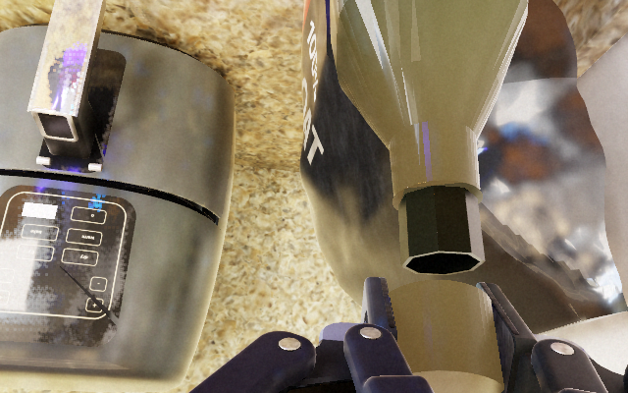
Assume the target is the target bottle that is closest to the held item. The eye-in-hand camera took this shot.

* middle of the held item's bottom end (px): [434, 305]
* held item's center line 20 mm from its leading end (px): [440, 372]
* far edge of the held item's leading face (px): [437, 328]
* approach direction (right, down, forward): [0.03, -0.91, 0.42]
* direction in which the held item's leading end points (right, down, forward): [0.08, -0.78, 0.63]
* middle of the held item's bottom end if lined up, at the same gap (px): [446, 312]
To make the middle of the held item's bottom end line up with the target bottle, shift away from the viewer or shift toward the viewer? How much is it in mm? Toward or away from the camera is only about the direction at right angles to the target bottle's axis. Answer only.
away, 10 mm
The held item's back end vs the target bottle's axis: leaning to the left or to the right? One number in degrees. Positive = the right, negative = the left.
0
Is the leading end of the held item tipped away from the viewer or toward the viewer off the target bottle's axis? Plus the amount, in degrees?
away, 14°
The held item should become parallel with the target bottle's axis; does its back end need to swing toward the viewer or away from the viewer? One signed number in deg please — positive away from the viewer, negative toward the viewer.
14
